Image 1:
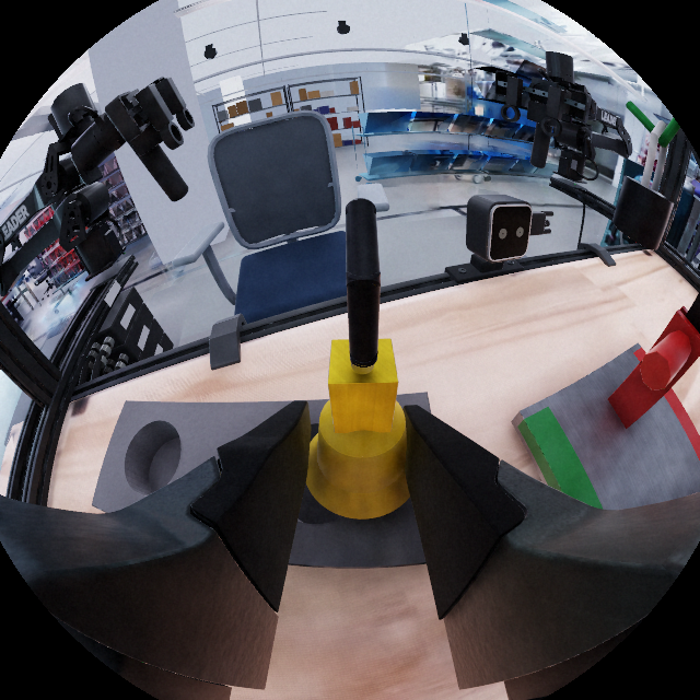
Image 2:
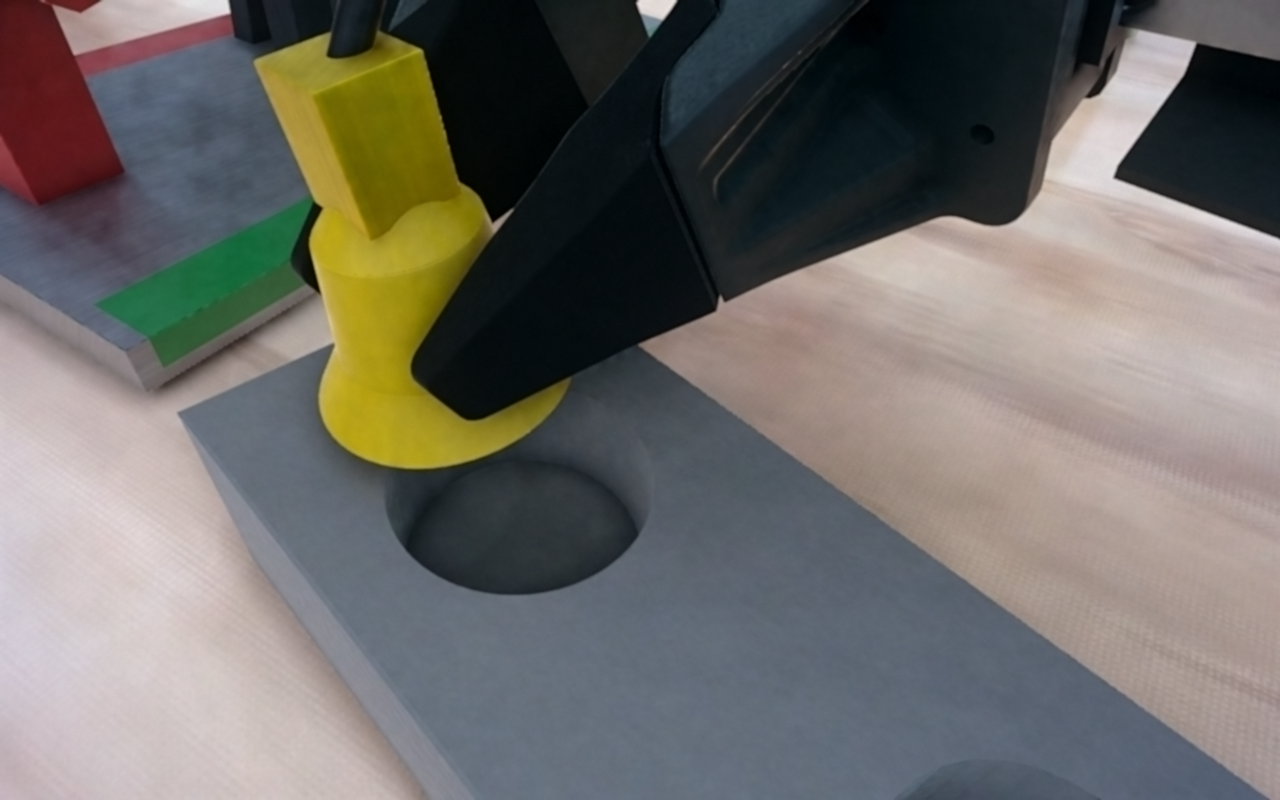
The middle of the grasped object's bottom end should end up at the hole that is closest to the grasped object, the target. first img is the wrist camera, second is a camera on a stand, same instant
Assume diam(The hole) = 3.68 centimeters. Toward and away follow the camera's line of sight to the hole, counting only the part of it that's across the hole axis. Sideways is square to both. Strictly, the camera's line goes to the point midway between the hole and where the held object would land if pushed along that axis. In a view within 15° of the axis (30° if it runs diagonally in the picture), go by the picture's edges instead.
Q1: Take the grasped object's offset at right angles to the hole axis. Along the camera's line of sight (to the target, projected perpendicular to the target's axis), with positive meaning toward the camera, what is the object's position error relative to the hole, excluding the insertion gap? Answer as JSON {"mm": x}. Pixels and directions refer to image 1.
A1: {"mm": 8}

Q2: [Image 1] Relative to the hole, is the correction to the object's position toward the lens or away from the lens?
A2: Away from the lens

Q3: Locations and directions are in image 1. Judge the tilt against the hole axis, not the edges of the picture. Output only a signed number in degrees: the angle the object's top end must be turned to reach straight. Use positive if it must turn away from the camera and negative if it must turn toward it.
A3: -4.9

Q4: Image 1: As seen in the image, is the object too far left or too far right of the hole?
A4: Too far right

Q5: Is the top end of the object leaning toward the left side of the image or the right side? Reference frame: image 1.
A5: Right side

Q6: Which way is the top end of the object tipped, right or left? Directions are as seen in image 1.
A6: It's tipped right.

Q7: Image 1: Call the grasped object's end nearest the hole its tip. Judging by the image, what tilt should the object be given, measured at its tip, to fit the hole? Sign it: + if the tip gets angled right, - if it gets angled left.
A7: 7.8°
